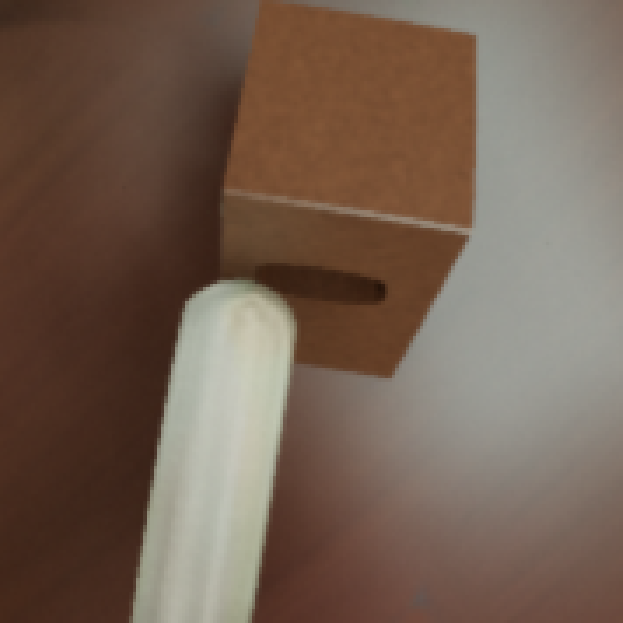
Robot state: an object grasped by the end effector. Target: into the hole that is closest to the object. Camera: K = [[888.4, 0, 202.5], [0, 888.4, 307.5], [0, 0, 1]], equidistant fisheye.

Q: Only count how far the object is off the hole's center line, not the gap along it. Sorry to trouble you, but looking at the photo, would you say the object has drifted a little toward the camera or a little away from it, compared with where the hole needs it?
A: away
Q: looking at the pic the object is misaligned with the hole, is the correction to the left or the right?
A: to the right
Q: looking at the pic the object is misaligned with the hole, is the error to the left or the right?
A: to the left
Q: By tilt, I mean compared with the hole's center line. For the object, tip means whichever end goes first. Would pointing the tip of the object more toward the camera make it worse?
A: No
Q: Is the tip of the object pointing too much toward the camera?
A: No
